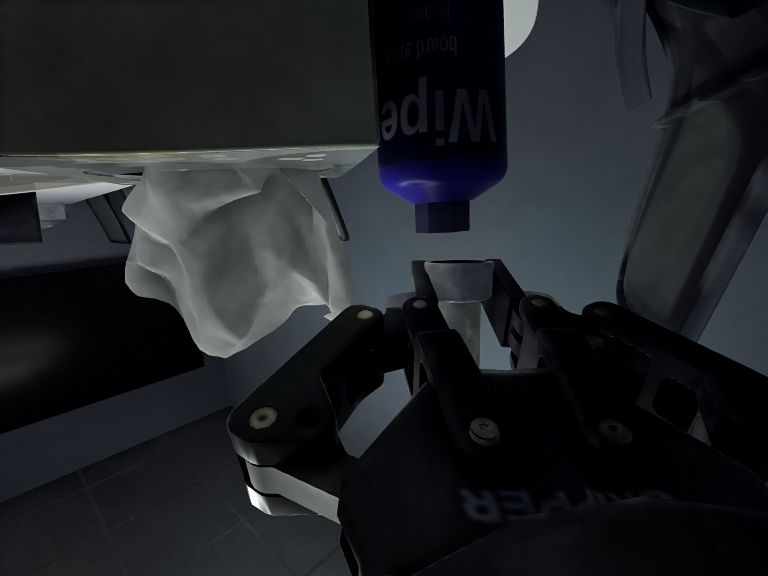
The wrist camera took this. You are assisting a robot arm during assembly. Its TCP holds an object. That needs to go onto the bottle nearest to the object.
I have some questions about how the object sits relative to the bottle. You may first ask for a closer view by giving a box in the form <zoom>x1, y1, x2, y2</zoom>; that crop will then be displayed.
<zoom>410, 190, 560, 340</zoom>
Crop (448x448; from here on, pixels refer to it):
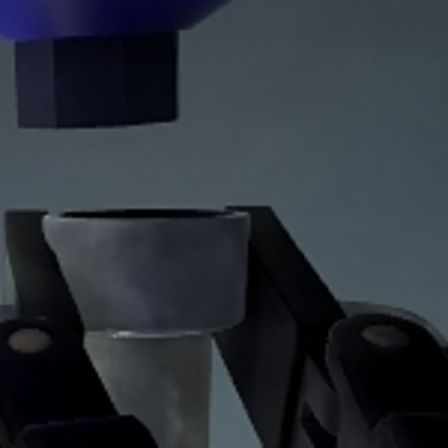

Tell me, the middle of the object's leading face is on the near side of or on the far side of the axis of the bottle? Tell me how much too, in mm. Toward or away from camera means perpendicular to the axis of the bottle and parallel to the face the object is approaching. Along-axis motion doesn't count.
Can't tell exactly from this view: probably between 15 mm to the near side and 9 mm to the far side. I'd look again from closer, or from another side.

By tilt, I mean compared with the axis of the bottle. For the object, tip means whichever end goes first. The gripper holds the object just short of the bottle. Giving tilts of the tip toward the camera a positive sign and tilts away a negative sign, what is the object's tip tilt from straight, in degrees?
-5°

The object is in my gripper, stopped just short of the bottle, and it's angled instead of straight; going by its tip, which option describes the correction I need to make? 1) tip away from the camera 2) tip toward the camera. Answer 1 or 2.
2
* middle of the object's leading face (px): [144, 213]
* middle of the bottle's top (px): [99, 122]
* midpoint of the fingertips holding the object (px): [130, 264]
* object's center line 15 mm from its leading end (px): [144, 319]
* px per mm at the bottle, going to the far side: 0.5
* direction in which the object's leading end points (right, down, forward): [-0.02, -0.99, -0.12]
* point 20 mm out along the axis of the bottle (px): [103, 262]
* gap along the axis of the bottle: 13 mm
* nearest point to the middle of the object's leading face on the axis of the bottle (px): [102, 215]
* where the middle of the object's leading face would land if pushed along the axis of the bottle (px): [143, 120]
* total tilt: 6°
